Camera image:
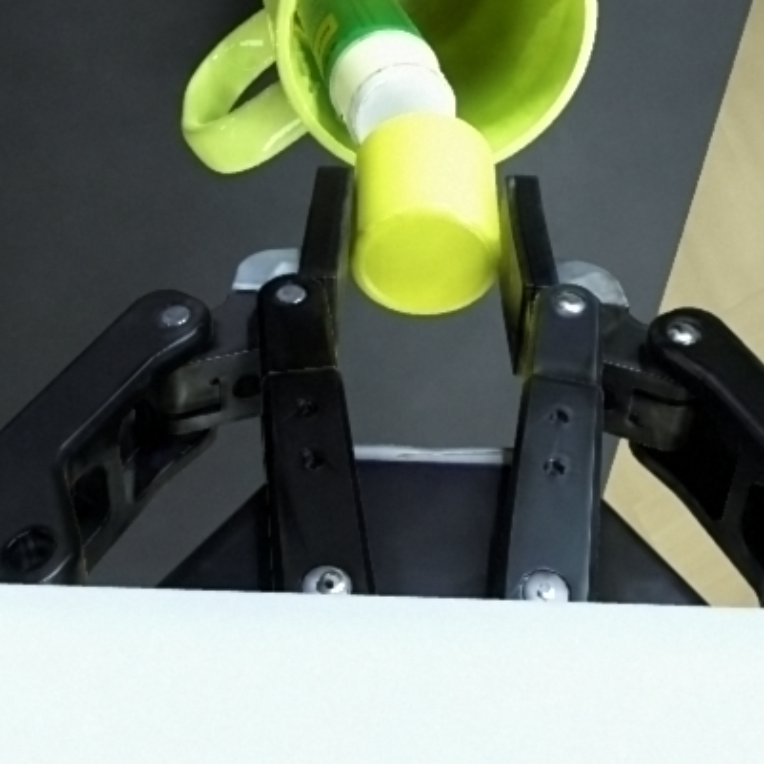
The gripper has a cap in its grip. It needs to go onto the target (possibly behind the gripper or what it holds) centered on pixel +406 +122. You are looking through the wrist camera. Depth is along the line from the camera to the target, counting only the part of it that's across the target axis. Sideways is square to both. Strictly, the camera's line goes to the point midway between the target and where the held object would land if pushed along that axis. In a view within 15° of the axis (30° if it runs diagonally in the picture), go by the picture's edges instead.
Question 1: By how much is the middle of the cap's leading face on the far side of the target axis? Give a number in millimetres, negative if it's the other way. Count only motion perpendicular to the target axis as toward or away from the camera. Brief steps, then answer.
Leading end at [424, 166], target at [406, 122]
Gap along the axis ≈ 20.1 mm
Pushed straight on, it lands at [405, 129]
Its miss has a component of 5.6 px farther from the camera
Scale that way ≈ 3.72 px/mm
Offset = 5.6 / 3.72 = 1.5 mm
=> 1.5
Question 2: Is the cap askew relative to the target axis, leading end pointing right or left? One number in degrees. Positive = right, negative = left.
17
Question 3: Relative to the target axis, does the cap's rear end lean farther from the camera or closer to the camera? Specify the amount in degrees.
7° farther
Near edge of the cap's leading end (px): [395, 116]
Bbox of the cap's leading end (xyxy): [355, 111, 493, 218]
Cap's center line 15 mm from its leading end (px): [424, 214]
